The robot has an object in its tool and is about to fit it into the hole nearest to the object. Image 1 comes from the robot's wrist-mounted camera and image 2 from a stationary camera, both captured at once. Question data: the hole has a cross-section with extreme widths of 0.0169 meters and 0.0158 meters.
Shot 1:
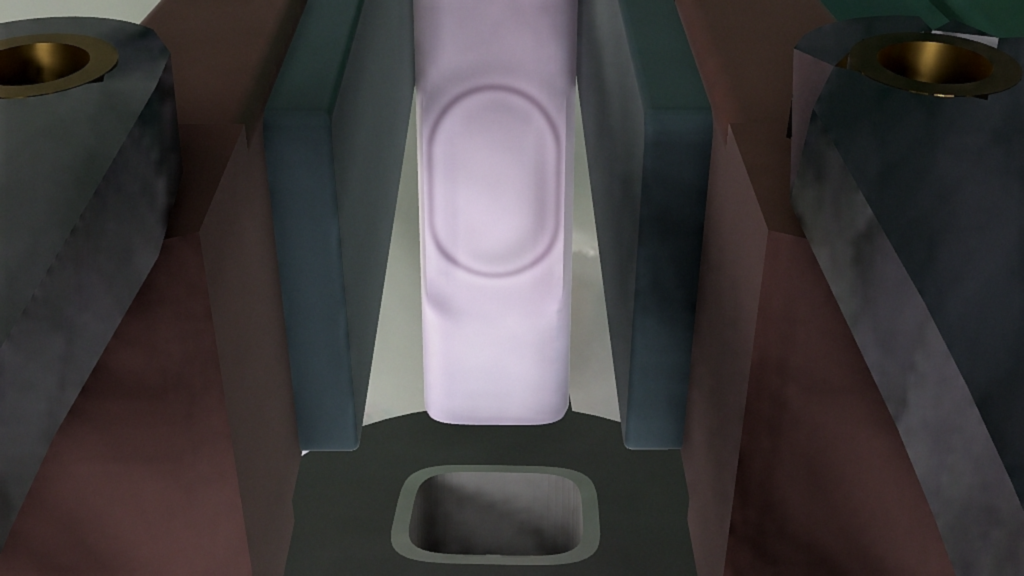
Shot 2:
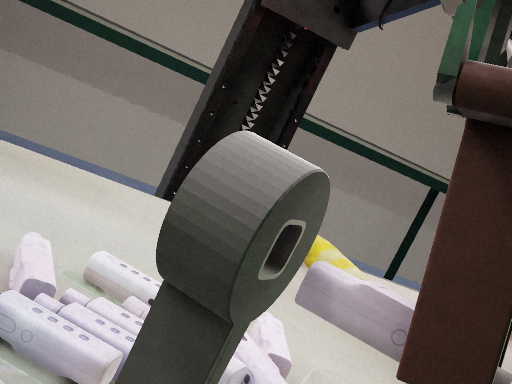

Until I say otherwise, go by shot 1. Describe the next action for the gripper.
Move the object 4 mm toward the camera. Then slide it straight in.
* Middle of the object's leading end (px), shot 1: [497, 399]
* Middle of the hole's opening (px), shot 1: [497, 511]
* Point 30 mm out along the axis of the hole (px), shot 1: [496, 223]
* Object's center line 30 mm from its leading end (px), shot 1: [496, 102]
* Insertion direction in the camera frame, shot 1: [0.00, 0.94, 0.35]
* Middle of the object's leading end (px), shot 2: [308, 280]
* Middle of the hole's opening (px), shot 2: [282, 249]
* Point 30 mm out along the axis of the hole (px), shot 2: [377, 305]
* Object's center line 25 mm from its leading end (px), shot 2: [390, 326]
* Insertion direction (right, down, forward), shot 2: [-0.81, -0.46, 0.37]
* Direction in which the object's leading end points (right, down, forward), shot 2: [-0.82, -0.43, 0.37]
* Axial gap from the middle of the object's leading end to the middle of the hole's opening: 11 mm
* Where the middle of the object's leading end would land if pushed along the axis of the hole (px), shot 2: [276, 261]
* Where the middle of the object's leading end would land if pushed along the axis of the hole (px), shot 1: [497, 492]
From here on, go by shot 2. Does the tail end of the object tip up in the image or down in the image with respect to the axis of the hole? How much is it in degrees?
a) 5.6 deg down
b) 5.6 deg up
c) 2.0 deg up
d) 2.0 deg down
c
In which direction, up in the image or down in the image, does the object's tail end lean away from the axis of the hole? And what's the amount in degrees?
Up, 2.0 deg
